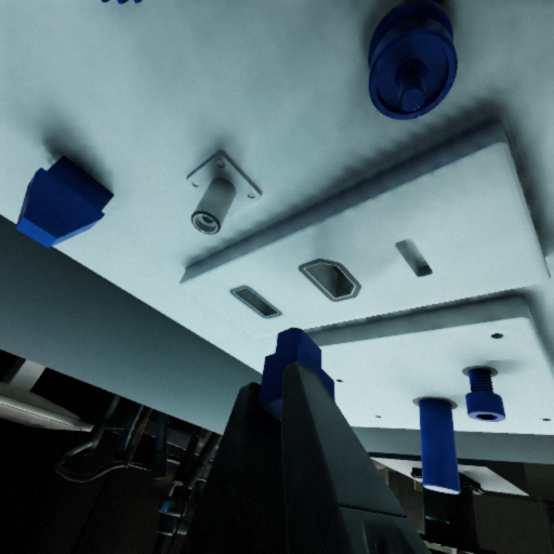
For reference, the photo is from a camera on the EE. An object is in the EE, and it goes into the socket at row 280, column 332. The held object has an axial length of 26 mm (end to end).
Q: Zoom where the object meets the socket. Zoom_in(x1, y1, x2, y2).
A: zoom_in(270, 230, 420, 380)
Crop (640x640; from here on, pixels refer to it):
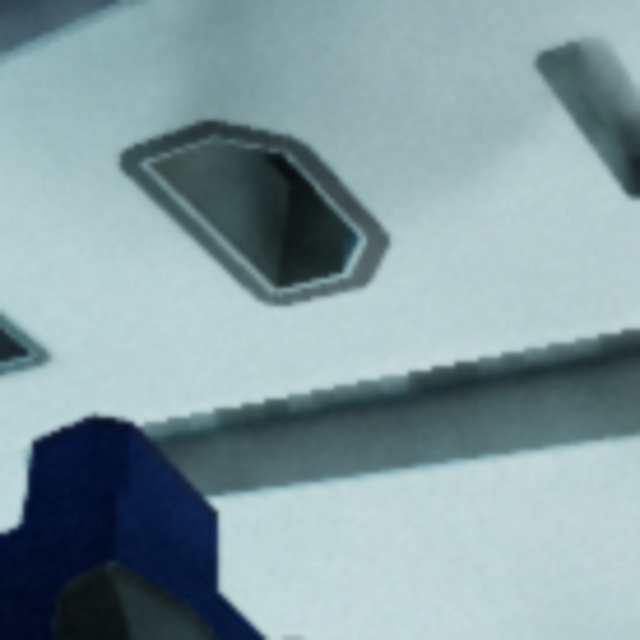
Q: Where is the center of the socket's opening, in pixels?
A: [266, 215]
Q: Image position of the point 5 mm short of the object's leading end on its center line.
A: [130, 535]
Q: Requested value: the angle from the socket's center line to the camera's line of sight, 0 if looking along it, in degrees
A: 53
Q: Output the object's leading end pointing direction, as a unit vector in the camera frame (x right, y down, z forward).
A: [0.10, -0.63, 0.77]
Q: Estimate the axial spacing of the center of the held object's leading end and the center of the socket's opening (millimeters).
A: 19.0
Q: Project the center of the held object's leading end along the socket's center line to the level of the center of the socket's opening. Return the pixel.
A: [170, 286]
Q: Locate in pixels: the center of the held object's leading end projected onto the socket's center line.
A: [236, 426]
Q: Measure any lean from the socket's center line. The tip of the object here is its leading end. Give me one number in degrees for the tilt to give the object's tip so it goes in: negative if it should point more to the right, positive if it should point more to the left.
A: -7°
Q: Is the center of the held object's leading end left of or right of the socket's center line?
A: left
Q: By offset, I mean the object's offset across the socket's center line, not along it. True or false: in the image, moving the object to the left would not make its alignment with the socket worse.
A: False
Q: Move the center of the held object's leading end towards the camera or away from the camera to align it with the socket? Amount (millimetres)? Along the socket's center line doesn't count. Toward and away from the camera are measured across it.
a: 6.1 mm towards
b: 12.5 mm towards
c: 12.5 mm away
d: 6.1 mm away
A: b
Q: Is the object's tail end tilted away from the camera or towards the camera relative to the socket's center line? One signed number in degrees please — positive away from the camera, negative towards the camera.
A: -14
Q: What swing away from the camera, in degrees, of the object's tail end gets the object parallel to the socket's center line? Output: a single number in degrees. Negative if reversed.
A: 14
